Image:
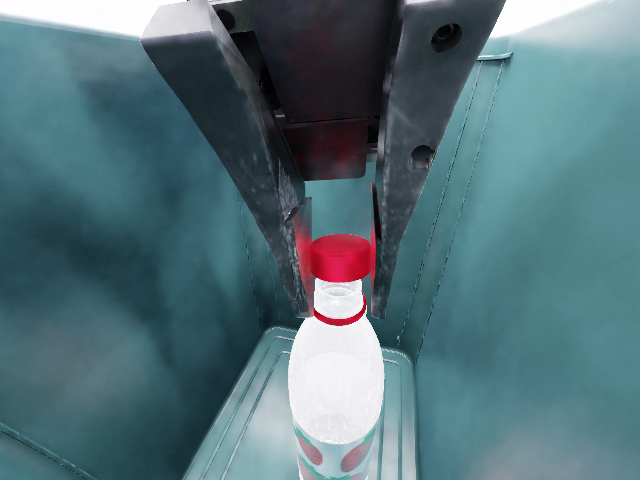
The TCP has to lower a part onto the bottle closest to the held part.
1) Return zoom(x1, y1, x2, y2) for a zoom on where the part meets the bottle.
zoom(280, 220, 380, 320)
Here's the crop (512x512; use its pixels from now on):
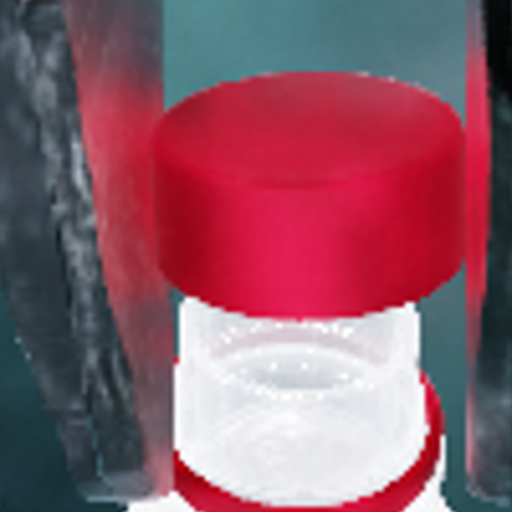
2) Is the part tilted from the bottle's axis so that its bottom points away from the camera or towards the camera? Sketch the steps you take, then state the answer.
Bottom at (309, 242)
10 mm back along its center line: (306, 152)
If it were straight, that would be at (311, 159)
The difference has a component of 8.3 px away from the camera
At about 5.49 px/mm, that's 8.3 / 5.49 = 1.5 mm
Its rear end leans asin(1.5 / 10) = 9° that way, so its bottom points towards the camera
Answer: Towards
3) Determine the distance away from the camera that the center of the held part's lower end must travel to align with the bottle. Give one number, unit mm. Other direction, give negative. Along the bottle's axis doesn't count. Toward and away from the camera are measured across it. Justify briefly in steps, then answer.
Bottom at (309, 242), bottle at (298, 317)
Gap along the axis ≈ 7.7 mm
Pushed straight on, it lands at (307, 302)
Its miss has a component of 15.4 px away from the camera
Scale that way ≈ 6.14 px/mm
Offset = 15.4 / 6.14 = 2.5 mm
Answer: -2.5
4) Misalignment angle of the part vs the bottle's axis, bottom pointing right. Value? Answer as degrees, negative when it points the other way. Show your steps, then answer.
Bottom at (309, 242)
10 mm back along its center line: (306, 152)
If it were straight, that would be at (311, 159)
The difference has a component of 5.8 px left
At about 10.19 px/mm, that's 5.8 / 10.19 = 0.6 mm
Its rear end leans asin(0.6 / 10) = 3° that way, so its bottom points right
Answer: 3
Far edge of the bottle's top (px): (300, 245)
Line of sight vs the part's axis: 62°
